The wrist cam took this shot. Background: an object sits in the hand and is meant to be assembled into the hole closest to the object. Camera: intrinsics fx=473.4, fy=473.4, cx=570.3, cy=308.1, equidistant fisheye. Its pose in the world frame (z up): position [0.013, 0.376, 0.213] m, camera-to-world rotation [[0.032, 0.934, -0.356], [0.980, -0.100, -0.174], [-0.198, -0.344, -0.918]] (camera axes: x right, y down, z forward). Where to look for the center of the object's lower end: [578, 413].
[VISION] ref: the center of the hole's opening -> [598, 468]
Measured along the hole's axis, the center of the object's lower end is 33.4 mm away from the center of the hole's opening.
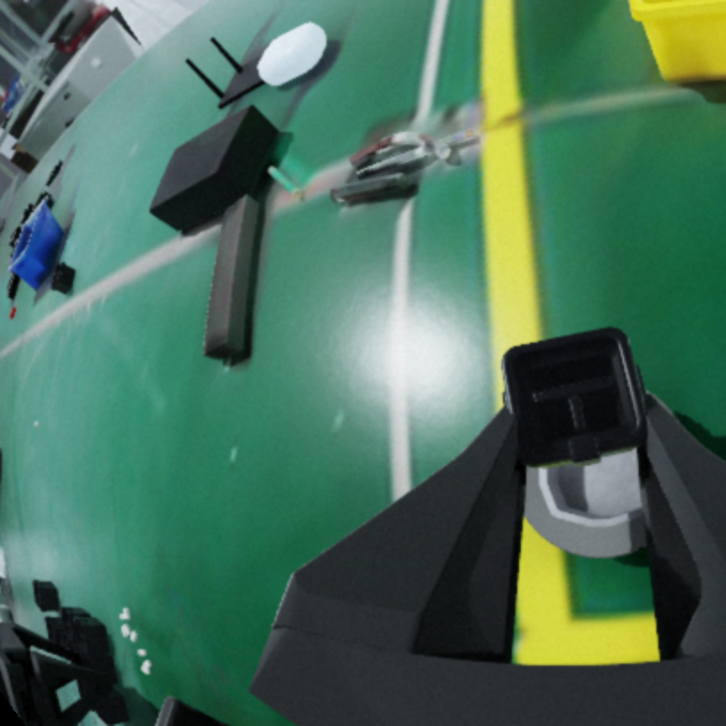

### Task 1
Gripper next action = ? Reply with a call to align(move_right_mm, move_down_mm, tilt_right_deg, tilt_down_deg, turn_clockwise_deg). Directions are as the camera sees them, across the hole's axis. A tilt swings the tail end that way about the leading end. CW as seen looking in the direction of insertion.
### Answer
align(0.6, 14.1, -8, 3, 0)
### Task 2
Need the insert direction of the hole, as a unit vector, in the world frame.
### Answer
[0.00, 0.00, -1.00]
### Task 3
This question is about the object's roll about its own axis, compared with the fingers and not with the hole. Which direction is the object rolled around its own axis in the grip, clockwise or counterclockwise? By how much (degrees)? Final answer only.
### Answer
10 deg counterclockwise
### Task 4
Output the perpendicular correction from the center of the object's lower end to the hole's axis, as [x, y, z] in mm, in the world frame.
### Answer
[14.1, 0.2, 0.0]
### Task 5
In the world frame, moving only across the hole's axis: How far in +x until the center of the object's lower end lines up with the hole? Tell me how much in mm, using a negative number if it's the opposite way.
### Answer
+14.1
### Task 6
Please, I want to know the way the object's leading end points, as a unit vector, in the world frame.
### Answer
[0.05, -0.14, -0.99]
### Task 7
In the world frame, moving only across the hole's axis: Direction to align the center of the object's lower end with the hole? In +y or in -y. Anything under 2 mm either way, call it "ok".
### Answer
ok
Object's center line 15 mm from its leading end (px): [575, 402]
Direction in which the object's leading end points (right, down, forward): [0.06, 0.40, 0.91]
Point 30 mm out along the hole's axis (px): [583, 466]
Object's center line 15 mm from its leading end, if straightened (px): [566, 405]
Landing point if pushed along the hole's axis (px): [596, 426]
